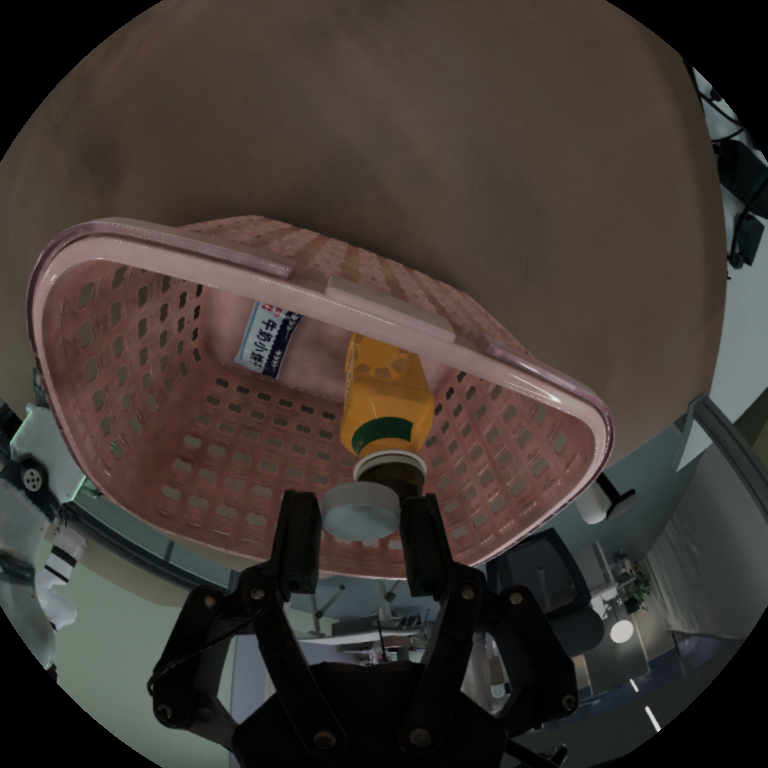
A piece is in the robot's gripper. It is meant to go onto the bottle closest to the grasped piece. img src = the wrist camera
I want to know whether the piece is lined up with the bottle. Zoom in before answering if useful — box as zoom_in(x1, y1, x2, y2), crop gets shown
zoom_in(250, 400, 460, 610)
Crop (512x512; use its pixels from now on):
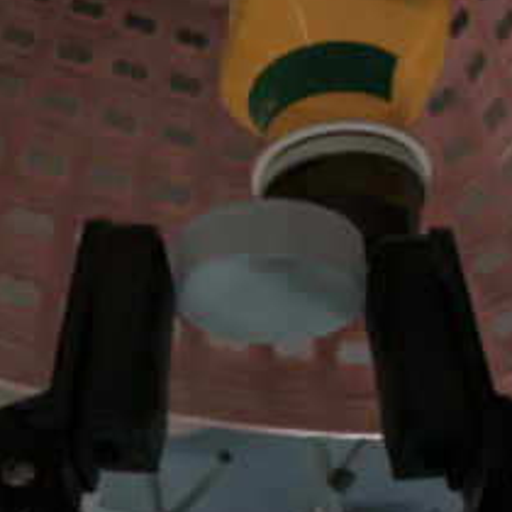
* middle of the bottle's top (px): (346, 234)
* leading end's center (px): (269, 252)
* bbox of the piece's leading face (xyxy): [175, 197, 364, 296]
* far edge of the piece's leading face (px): (275, 296)
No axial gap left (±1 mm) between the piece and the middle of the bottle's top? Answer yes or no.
no
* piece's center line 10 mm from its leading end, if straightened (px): (269, 294)
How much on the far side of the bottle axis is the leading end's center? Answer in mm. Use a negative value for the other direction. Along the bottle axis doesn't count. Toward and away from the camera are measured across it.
-8.1
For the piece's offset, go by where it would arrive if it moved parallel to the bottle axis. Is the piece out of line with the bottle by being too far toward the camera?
Yes
